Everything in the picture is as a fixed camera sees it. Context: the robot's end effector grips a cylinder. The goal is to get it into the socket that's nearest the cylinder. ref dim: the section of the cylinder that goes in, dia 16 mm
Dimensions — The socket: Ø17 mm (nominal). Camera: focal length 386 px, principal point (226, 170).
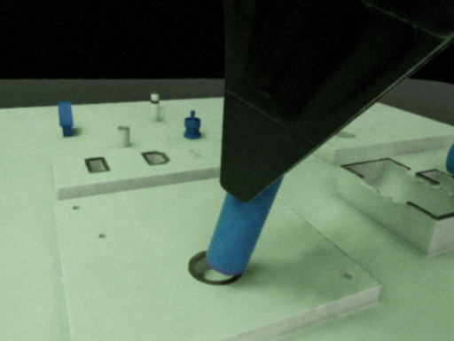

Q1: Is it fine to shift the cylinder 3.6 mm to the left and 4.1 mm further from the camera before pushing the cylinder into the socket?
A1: No. Tilt the cylinder's upper end 12° to the left and 6° further from the camera, pivoting on its lower end. Then make that move, and slide it straight in.
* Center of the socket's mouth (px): (216, 266)
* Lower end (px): (226, 260)
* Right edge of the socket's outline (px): (238, 267)
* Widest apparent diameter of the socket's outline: 44 px
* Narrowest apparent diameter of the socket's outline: 27 px
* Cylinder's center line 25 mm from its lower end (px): (245, 207)
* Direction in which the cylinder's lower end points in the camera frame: [-0.27, 0.84, 0.47]
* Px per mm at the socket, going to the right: 2.6
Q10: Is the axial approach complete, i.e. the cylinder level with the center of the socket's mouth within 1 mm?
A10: No
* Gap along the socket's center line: 6.1 mm
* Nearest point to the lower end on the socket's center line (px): (217, 253)
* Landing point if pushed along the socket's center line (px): (225, 273)
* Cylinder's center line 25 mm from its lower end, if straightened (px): (230, 201)
